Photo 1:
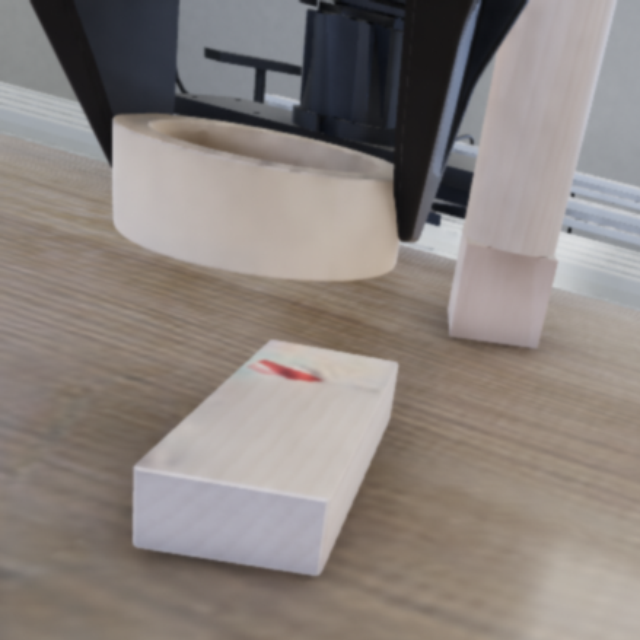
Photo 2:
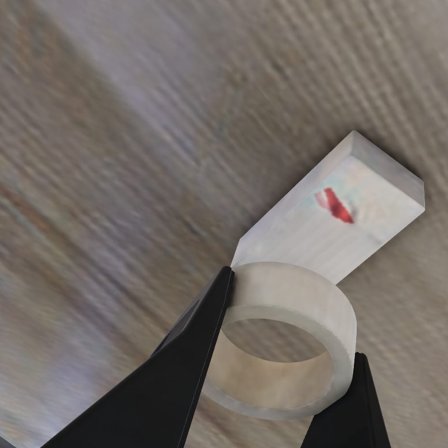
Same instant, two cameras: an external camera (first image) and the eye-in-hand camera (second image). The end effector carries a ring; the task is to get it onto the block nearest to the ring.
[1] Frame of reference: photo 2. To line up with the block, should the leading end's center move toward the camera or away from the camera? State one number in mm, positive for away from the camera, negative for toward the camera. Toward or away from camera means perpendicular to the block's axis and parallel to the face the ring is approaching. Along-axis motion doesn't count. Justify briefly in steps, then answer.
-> Photo 2: leading end at (278, 320), block at (322, 241)
Photo 1: leading end at (264, 241), block at (294, 402)
Let g be the gap along the axis, d the offset away from photo 2's camera, and s the offset to the right in photo 2
s ≈ -7.3 mm
In photo 2 it looks 22.4 mm out along the axis: 0.65 g + 0.76 d + 0.02 s = 22.4
In photo 1 it looks 25.5 mm out along the axis: 0.9 g - 0.42 d + 0.1 s = 25.5
Solving: g = 30.7 mm, d = 3.4 mm
Final answer: -3.4
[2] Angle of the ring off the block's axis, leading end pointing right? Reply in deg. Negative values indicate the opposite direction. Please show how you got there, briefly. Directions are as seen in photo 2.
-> Leading end at (278, 320)
10 mm back along its center line: (271, 350)
If it were straight, that would be at (270, 350)
The difference has a component of 0.7 px right
At about 3.99 px/mm, that's 0.7 / 3.99 = 0.2 mm
Its back end leans asin(0.2 / 10) = 1° that way, so its leading end points left
Final answer: -1
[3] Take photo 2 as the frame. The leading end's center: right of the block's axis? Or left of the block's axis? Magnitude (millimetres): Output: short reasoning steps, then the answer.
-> Leading end at (278, 320), block at (322, 241)
Gap along the axis ≈ 30.7 mm
Pushed straight on, it lands at (297, 245)
Its miss has a component of 23.7 px left
Scale that way ≈ 3.26 px/mm
Offset = 23.7 / 3.26 = 7.3 mm
Final answer: left, 7.3 mm
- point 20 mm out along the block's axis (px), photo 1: (301, 300)
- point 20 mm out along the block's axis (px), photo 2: (313, 288)
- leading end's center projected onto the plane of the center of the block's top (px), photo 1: (256, 411)
